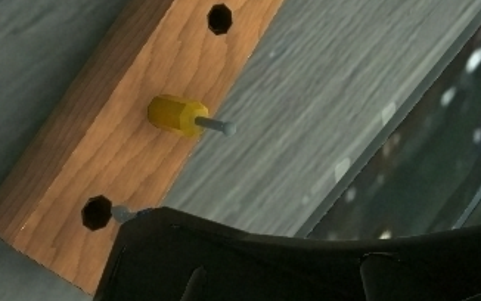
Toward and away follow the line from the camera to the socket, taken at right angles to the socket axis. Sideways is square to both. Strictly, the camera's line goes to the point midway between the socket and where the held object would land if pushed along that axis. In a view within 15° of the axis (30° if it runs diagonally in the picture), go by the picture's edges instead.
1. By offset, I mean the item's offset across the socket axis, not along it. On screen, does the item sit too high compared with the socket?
Yes
